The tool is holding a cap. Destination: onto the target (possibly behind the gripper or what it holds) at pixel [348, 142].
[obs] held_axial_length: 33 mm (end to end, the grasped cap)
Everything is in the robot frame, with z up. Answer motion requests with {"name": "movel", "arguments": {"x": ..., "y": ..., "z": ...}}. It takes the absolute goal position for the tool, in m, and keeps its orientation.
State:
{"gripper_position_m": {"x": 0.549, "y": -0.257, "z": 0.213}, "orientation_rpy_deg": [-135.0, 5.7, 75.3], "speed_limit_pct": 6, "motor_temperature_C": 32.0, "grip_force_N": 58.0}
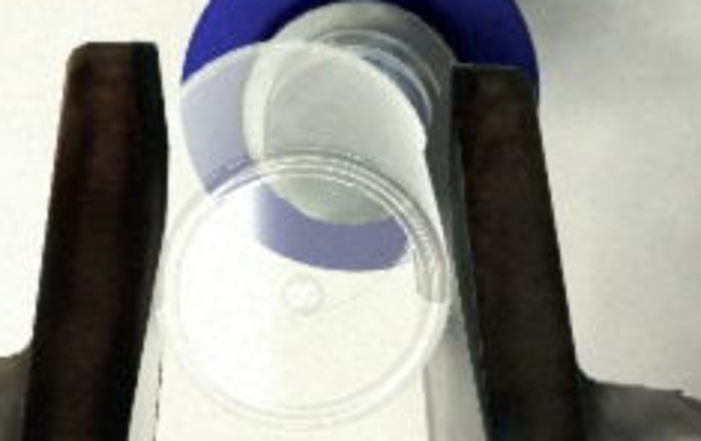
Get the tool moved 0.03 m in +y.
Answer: {"name": "movel", "arguments": {"x": 0.549, "y": -0.227, "z": 0.213}}
